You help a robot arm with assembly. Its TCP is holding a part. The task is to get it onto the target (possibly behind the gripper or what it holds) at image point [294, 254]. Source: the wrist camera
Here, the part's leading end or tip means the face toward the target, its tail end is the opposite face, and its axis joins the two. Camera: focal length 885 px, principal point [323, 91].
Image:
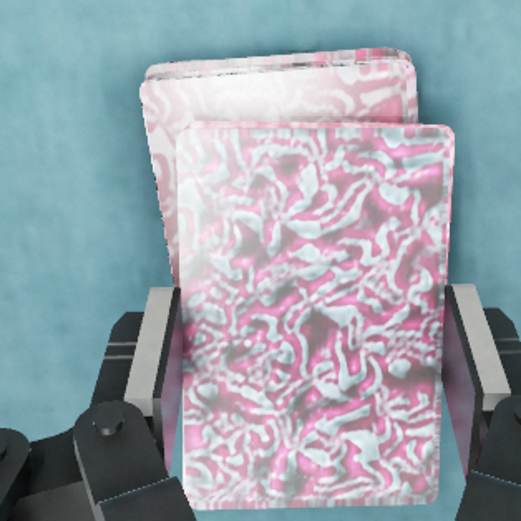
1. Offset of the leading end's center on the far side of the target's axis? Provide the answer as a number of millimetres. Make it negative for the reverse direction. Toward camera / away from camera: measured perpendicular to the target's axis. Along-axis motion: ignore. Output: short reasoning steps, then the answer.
Leading end at [314, 317], target at [294, 254]
Gap along the axis ≈ 12.1 mm
Pushed straight on, it lands at [316, 287]
Its miss has a component of 31.6 px away from the camera
Scale that way ≈ 3.72 px/mm
Offset = 31.6 / 3.72 = 8.5 mm
Final answer: 8.5
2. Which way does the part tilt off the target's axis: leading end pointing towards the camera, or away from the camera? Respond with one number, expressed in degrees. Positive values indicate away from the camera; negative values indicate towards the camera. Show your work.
If it were straight, the part would be seen about 34° from end-on
It's seen about 26° from end-on
Its tail end leans 34 - 26 = 8° towards the camera, so its leading end points away from the camera
Final answer: 8
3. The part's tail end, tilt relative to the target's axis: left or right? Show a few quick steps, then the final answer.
Leading end at [314, 317]
10 mm back along its center line: [315, 338]
If it were straight, that would be at [312, 345]
The difference has a component of 2.9 px right
At about 4.72 px/mm, that's 2.9 / 4.72 = 0.6 mm
Its tail end leans asin(0.6 / 10) = 3° that way, so its leading end points left
Final answer: Right
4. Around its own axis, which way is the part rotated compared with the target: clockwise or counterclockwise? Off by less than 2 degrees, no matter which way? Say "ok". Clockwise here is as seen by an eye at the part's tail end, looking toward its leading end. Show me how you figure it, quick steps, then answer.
Across its leading end, its midline runs from [182, 317] to [444, 318]
Matched to the target, that would run from [183, 331] to [444, 303]
So it's rolled about 7° clockwise
Final answer: Clockwise
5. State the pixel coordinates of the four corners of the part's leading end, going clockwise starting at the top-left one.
[180, 119], [454, 123], [433, 497], [182, 498]
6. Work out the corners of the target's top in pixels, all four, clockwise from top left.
[137, 80], [410, 59], [432, 405], [196, 418]
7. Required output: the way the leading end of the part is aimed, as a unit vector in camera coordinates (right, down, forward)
[-0.04, -0.19, 0.98]
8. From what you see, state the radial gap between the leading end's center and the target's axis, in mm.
10.3
